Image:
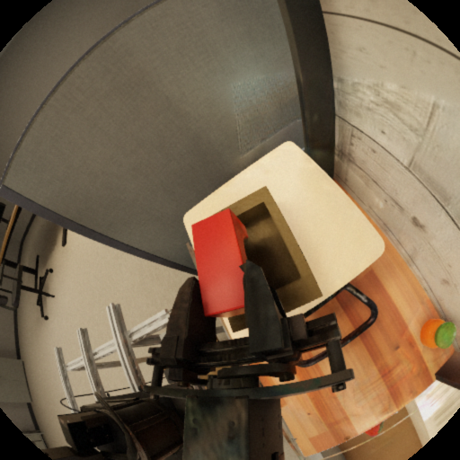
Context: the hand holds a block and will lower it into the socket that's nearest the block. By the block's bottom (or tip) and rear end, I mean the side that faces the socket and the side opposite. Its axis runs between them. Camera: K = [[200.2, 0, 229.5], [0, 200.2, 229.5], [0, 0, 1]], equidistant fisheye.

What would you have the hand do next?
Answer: Tilt the block's rear end 3 deg toward the bottom of the picture, pivoting on its bottom. Twist it 6 deg anticlockwise, as seen from its rear end. Shift the block 17.0 mm to the right and 16.7 mm toward the top of the picture. Then push it straight in.
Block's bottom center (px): (237, 270)
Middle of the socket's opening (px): (261, 246)
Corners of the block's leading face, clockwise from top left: (212, 240), (245, 226), (267, 307), (227, 317)
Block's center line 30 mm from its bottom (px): (217, 259)
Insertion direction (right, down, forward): [0.40, 0.35, 0.85]
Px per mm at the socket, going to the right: 1.4
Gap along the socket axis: 3.9 mm
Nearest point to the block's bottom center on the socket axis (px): (259, 245)
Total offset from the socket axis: 23.8 mm
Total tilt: 3 deg
